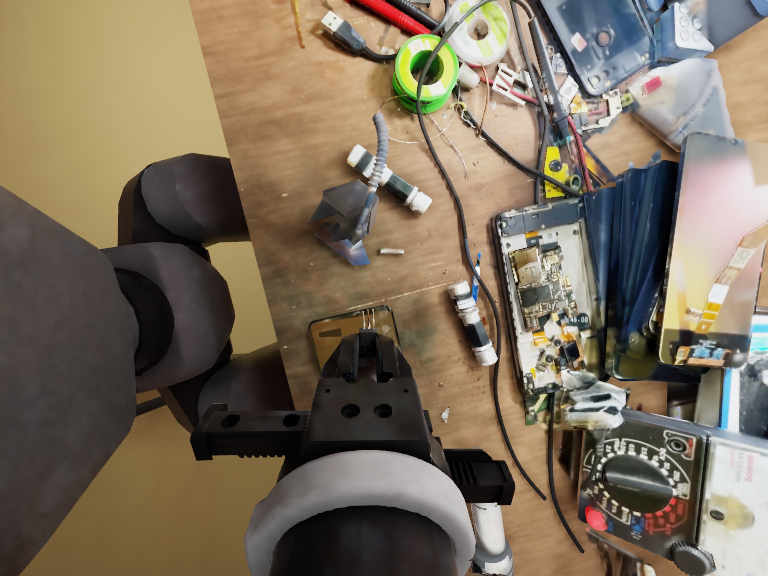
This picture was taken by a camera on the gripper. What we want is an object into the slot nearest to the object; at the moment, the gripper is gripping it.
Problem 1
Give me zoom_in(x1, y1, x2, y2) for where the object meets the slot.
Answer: zoom_in(320, 280, 420, 380)
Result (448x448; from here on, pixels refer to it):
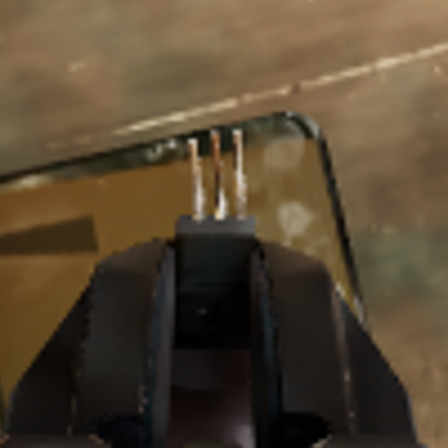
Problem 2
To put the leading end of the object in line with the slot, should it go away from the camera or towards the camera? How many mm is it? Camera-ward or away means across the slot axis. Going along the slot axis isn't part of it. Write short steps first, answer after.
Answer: Leading end at (207, 324), slot at (208, 337)
Gap along the axis ≈ 1.2 mm
Pushed straight in, it lands at (207, 330)
Its miss has a component of 6.9 px away from the camera
Scale that way ≈ 4.29 px/mm
Offset = 6.9 / 4.29 = 1.6 mm
Answer: Towards, 1.6 mm
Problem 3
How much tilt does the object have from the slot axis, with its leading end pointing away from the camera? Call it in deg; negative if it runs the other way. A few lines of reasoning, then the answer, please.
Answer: Leading end at (207, 324)
30 mm back along its center line: (214, 144)
If it were straight, that would be at (209, 137)
The difference has a component of 6.2 px towards the camera
At about 3.6 px/mm, that's 6.2 / 3.6 = 1.7 mm
Its rear end leans asin(1.7 / 30) = 3° that way, so its leading end points away from the camera
Answer: 3
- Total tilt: 4 degrees
